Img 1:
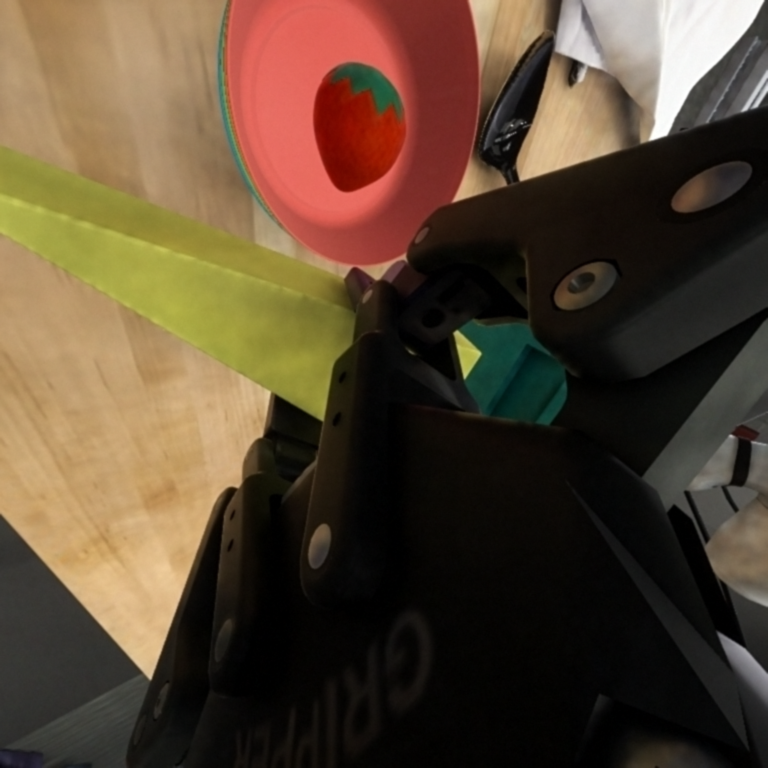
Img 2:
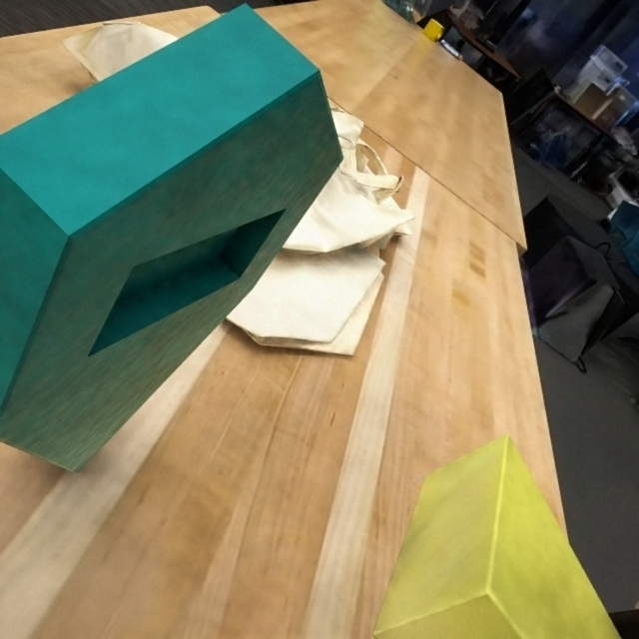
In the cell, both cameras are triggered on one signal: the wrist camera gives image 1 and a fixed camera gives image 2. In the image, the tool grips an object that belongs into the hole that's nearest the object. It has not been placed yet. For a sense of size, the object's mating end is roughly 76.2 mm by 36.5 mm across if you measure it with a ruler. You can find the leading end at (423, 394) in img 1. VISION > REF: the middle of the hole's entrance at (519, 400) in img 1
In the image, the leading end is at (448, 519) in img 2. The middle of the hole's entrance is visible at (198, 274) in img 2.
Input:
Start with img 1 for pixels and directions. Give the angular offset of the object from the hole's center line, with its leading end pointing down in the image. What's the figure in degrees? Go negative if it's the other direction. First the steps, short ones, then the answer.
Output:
Leading end at (423, 394)
50 mm back along its center line: (334, 381)
If it were straight, that would be at (343, 390)
The difference has a component of 8.8 px up in the image
At about 2.32 px/mm, that's 8.8 / 2.32 = 3.8 mm
Its tail end leans asin(3.8 / 50) = 4° that way, so its leading end points down in the image
=> 4
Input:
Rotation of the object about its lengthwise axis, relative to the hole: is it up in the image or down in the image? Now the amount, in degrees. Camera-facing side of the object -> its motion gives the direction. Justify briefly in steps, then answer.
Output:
Across its leading end, its midline runs from (392, 444) to (460, 332)
Matched to the hole, that would run from (395, 450) to (455, 328)
So it's rolled about 7° down in the image
=> 7° down
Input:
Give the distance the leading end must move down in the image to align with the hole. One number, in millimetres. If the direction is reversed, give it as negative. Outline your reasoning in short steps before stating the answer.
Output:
Leading end at (423, 394), hole at (519, 400)
Gap along the axis ≈ 109.3 mm
Pushed straight in, it lands at (518, 399)
Its miss has a component of 0.2 px up in the image
Scale that way ≈ 1.32 px/mm
Offset = 0.2 / 1.32 = 0.2 mm
=> 0.2
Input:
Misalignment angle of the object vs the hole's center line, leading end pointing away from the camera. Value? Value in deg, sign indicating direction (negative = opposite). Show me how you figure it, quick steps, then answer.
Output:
Leading end at (423, 394)
50 mm back along its center line: (334, 381)
If it were straight, that would be at (343, 390)
The difference has a component of 11.4 px away from the camera
At about 1.27 px/mm, that's 11.4 / 1.27 = 9.0 mm
Its tail end leans asin(9.0 / 50) = 10° that way, so its leading end points towards the camera
=> -10
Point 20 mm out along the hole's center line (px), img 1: (506, 399)
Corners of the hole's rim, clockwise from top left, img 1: (526, 343), (573, 368), (511, 455), (475, 425)
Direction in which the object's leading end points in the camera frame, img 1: [0.85, 0.14, 0.51]
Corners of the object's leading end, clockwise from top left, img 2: (425, 475), (507, 432), (488, 590), (370, 634)
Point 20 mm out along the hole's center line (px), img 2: (242, 316)
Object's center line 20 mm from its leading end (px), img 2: (488, 569)
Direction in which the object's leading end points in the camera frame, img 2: [-0.62, -0.79, -0.03]
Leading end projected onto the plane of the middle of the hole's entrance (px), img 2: (198, 274)
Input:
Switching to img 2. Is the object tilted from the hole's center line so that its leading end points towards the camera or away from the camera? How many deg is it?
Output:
8° towards
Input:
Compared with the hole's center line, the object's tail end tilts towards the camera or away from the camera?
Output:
Away
